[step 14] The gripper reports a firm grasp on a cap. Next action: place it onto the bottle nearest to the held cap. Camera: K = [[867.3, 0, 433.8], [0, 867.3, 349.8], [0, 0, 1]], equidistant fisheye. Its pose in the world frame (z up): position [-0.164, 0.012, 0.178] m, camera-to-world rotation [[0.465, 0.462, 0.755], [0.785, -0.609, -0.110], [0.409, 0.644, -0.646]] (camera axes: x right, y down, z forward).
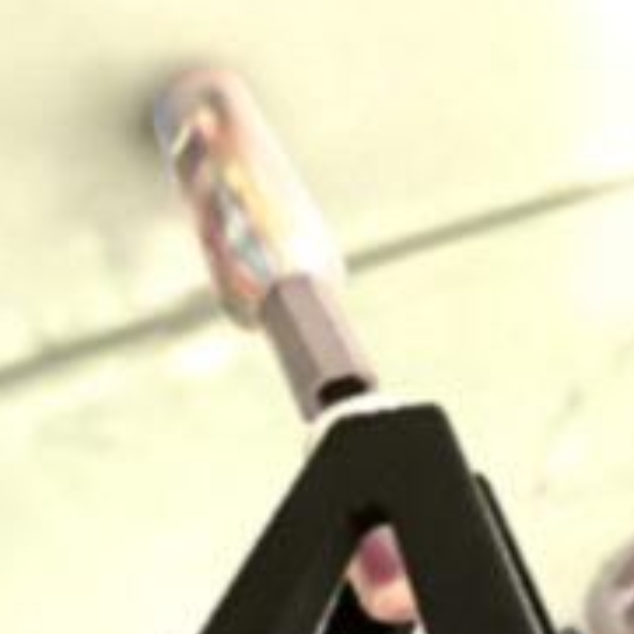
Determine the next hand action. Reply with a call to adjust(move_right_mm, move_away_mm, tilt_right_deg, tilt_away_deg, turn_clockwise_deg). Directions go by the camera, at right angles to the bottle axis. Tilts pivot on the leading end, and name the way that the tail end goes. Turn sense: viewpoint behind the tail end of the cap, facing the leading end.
adjust(0.0, 3.1, 2, -1, 0)

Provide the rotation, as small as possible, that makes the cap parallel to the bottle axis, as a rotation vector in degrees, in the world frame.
[-2, 0, 0]

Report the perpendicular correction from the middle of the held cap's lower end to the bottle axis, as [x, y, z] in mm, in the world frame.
[3.0, -0.9, 0.0]

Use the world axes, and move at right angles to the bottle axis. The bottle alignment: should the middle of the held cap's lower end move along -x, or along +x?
+x

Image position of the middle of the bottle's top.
x=340, y=399

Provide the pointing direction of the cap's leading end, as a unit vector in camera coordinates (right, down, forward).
[-0.39, -0.66, 0.64]

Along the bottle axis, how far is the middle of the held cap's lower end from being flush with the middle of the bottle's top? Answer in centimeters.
1.0 cm

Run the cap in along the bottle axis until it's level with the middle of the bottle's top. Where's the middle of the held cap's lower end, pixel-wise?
x=333, y=386
